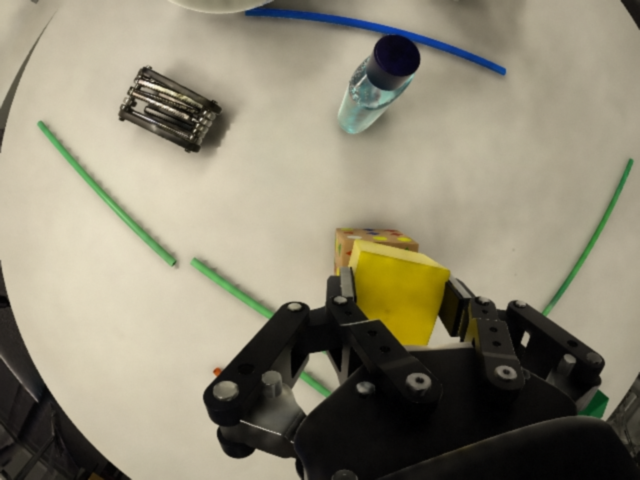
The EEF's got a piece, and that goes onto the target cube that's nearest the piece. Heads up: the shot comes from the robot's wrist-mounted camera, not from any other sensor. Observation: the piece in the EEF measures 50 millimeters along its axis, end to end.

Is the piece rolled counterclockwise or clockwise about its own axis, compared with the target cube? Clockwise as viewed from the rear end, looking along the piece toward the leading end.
Clockwise
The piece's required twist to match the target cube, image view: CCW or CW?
CCW
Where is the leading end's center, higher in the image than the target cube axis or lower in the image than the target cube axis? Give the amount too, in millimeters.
Higher, 0.3 mm
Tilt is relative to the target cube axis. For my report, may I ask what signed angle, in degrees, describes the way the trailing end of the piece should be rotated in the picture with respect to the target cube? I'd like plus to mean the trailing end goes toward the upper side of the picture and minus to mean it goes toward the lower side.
-3.3°
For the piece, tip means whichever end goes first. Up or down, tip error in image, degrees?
Down 3.3°
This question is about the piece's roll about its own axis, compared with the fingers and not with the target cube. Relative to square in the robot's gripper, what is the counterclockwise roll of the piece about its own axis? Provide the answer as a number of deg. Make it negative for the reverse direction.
-10.7
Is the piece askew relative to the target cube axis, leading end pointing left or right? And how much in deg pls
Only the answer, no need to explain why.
Right, 3.9°
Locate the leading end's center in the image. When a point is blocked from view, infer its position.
[381, 281]
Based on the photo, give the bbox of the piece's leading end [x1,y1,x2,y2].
[337, 238, 424, 320]
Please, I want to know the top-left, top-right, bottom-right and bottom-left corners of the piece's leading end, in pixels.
[354, 238], [424, 254], [405, 320], [337, 307]
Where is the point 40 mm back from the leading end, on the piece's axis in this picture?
[392, 301]
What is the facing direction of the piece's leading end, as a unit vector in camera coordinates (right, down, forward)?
[0.05, -0.14, 0.99]
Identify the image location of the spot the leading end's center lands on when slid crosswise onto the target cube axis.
[379, 282]
